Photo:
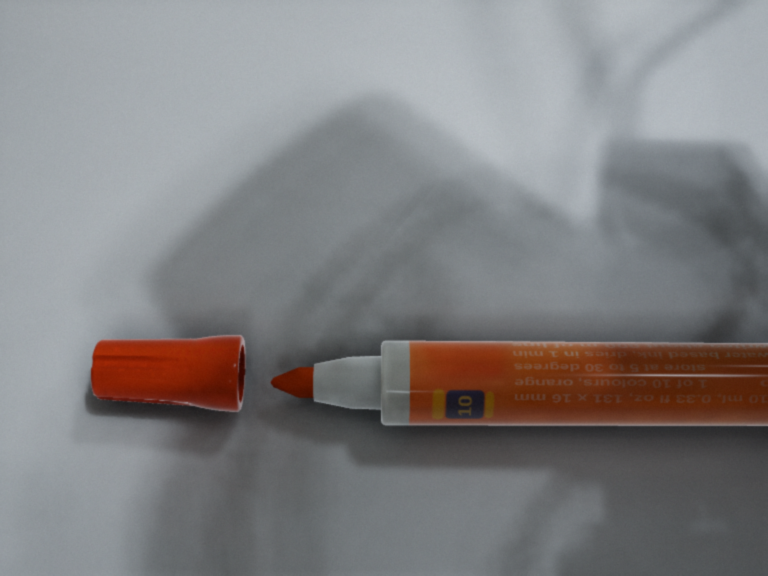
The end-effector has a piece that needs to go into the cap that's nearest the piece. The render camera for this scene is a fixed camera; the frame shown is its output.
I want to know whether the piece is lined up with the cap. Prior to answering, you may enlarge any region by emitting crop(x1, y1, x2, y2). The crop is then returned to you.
crop(200, 260, 400, 460)
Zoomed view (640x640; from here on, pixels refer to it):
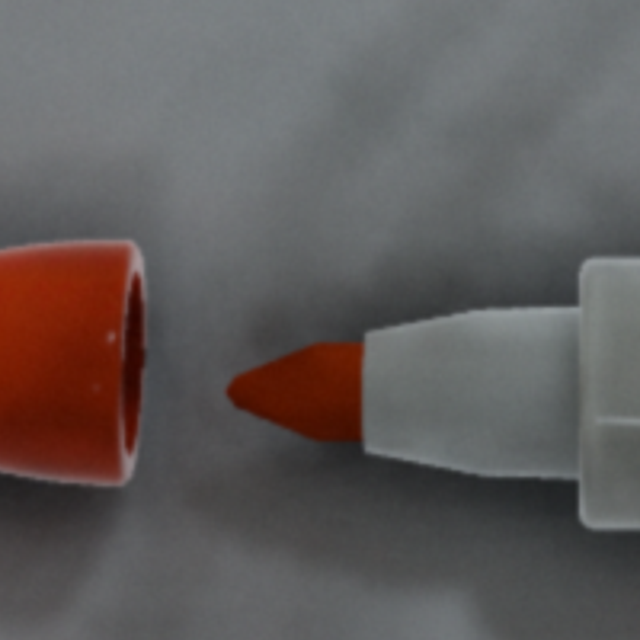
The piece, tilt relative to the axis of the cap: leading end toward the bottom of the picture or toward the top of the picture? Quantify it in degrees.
Down, 1 deg
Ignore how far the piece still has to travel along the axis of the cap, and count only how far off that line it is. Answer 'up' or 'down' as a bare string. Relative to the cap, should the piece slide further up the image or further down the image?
up
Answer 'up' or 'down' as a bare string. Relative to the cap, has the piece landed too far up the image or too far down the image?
down
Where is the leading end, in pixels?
(224, 391)
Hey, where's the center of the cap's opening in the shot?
(132, 363)
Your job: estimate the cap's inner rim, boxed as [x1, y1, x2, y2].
[122, 271, 142, 455]
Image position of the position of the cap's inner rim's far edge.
(142, 363)
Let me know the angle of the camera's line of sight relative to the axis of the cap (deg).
84 deg
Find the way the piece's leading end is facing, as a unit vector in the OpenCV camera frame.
[-1.00, 0.00, 0.00]
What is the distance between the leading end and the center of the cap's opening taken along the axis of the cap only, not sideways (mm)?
5.5 mm
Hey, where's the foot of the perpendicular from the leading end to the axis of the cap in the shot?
(224, 365)
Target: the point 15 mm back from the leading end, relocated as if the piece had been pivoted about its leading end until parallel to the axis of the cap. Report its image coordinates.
(471, 398)
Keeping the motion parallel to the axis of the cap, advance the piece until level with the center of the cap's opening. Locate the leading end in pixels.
(133, 388)
